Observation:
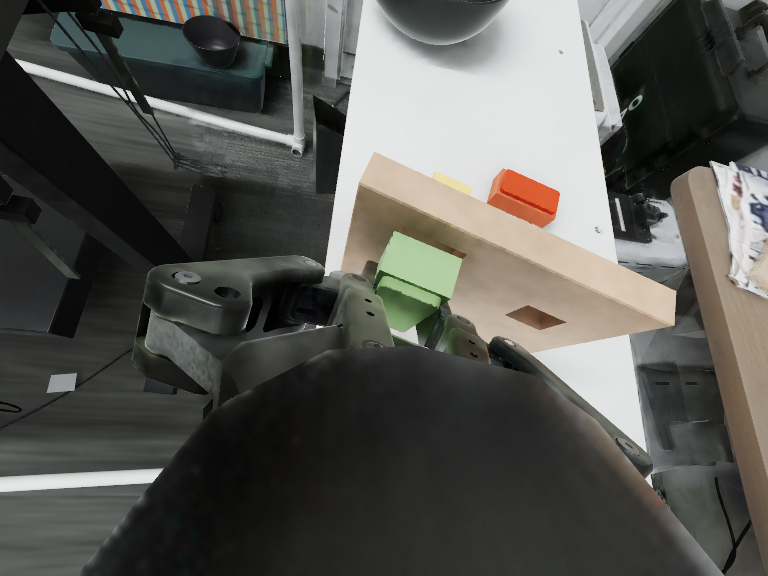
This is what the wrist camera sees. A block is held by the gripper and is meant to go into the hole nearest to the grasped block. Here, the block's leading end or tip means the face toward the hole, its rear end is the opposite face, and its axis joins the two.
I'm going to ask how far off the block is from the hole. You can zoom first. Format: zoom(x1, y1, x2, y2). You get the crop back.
zoom(320, 130, 530, 340)
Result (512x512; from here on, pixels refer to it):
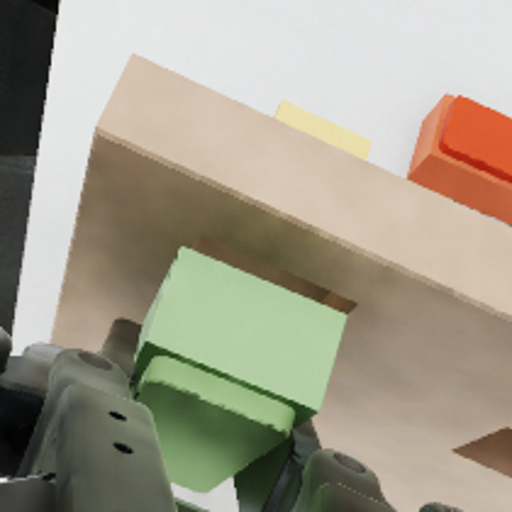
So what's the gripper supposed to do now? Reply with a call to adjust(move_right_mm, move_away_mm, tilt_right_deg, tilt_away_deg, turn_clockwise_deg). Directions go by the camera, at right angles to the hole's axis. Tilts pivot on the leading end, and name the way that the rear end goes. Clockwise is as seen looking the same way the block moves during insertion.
adjust(1.9, 9.7, -2, 0, 0)
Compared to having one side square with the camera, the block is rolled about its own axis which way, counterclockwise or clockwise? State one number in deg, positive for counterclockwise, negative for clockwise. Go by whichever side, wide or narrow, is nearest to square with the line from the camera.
-8.1
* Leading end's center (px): [216, 343]
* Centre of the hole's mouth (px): [231, 330]
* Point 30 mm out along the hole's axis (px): [185, 450]
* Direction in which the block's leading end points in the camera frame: [0.32, -0.88, 0.35]
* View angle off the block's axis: 65.3 deg
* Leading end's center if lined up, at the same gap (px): [218, 364]
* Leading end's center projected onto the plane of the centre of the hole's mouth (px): [229, 309]
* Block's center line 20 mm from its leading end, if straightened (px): [183, 428]
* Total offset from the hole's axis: 10 mm
